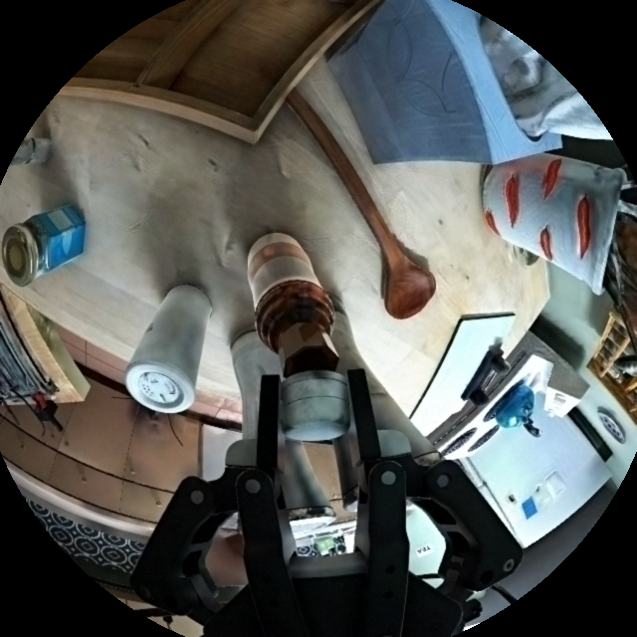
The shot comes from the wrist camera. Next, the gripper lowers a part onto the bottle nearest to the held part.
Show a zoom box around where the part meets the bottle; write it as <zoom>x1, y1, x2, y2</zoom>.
<zoom>220, 320, 360, 460</zoom>
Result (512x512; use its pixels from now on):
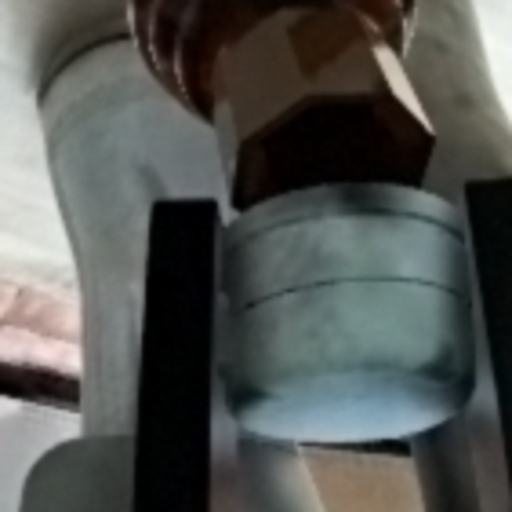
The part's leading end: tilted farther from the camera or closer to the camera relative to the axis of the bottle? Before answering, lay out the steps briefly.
If it were straight, the part would be seen about 51° from end-on
It's seen about 63° from end-on
Its back end leans 63 - 51 = 12° farther from the camera, so its leading end points closer to the camera
=> closer
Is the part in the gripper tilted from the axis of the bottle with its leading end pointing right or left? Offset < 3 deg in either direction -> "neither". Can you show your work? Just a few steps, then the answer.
Leading end at (343, 246)
20 mm back along its center line: (353, 410)
If it were straight, that would be at (390, 387)
The difference has a component of 43.8 px left
At about 9.66 px/mm, that's 43.8 / 9.66 = 4.5 mm
Its back end leans asin(4.5 / 20) = 13° that way, so its leading end points right
=> right
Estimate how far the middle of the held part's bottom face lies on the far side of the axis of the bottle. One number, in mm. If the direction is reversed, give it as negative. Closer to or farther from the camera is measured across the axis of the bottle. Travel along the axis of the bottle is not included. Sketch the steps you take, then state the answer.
Leading end at (343, 246), bottle at (333, 172)
Gap along the axis ≈ 3.9 mm
Pushed straight on, it lands at (335, 222)
Its miss has a component of 47.4 px farther from the camera
Scale that way ≈ 5.81 px/mm
Offset = 47.4 / 5.81 = 8.2 mm
=> 8.2
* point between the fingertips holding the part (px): (340, 229)
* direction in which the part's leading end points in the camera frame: [-0.06, -0.72, 0.69]
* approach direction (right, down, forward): [-0.25, -0.52, 0.81]
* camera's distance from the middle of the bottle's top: 9.9 cm
